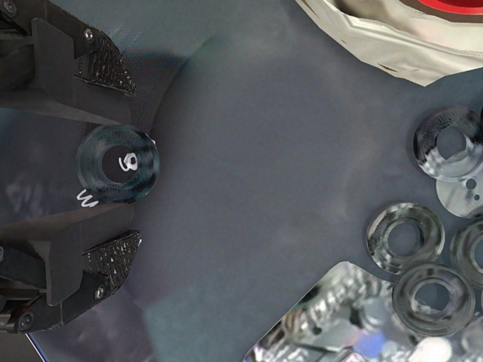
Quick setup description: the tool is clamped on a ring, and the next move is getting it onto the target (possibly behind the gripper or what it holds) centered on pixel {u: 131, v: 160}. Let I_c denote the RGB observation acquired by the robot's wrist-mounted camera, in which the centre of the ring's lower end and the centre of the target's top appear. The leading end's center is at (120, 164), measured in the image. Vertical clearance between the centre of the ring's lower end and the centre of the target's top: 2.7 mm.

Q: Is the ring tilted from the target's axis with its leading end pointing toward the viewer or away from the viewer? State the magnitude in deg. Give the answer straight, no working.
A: 0°
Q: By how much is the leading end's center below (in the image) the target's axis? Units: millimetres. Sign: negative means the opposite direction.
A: 3
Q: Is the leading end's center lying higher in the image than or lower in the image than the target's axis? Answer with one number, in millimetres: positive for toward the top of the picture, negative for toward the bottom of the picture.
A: -3
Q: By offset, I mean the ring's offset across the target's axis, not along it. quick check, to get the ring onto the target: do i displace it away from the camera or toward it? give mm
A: toward the camera, 5 mm
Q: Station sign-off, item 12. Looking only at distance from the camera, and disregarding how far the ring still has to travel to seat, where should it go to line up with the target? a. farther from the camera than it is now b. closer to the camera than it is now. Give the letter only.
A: b
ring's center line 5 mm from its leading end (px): (117, 164)
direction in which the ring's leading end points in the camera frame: [0.00, -0.04, 1.00]
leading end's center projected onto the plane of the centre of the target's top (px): (122, 164)
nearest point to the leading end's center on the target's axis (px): (130, 160)
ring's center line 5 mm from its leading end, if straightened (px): (117, 164)
